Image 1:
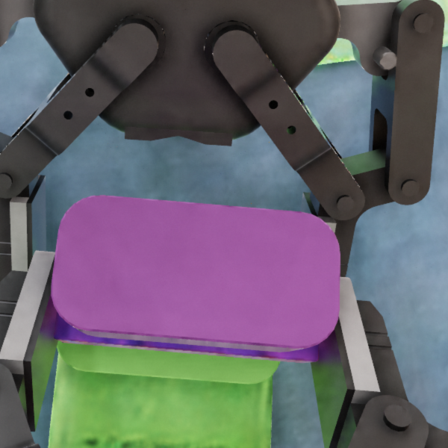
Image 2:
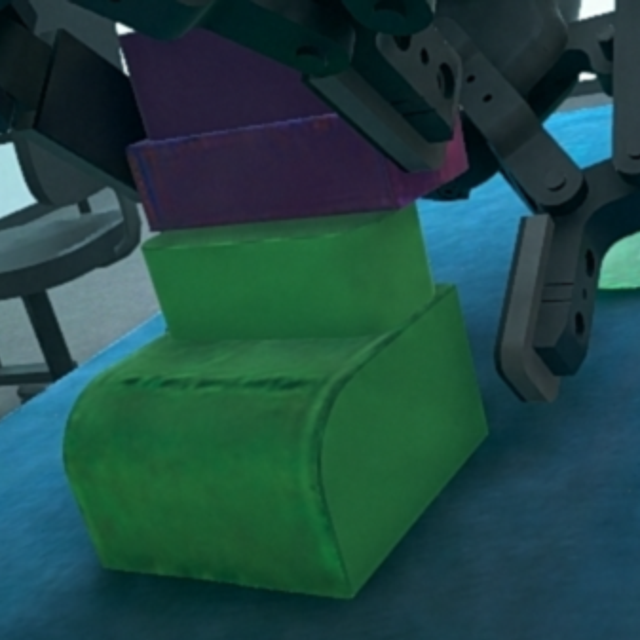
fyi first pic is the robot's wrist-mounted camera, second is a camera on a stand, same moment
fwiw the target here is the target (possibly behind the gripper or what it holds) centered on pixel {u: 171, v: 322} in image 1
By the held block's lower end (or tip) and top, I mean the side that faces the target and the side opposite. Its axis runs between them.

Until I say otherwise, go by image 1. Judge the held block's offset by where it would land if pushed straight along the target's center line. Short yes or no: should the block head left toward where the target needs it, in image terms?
Yes

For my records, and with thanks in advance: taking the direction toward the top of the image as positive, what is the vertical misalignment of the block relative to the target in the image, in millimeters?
+7.8 mm

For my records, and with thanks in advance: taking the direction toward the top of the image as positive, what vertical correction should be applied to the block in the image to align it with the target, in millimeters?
-7.8 mm

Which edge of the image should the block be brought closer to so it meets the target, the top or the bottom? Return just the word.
bottom
